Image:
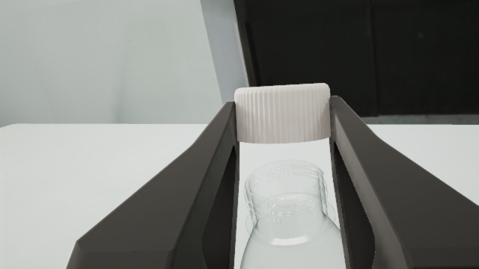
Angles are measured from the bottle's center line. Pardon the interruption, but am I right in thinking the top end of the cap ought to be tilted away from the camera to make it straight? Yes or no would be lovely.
No
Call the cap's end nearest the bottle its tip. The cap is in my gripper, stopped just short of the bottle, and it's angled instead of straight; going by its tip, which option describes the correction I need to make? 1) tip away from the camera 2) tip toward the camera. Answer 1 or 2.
1
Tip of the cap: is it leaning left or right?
Left.
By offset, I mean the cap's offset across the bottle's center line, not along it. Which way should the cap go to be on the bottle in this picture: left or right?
left
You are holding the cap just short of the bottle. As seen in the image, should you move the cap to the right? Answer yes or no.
No
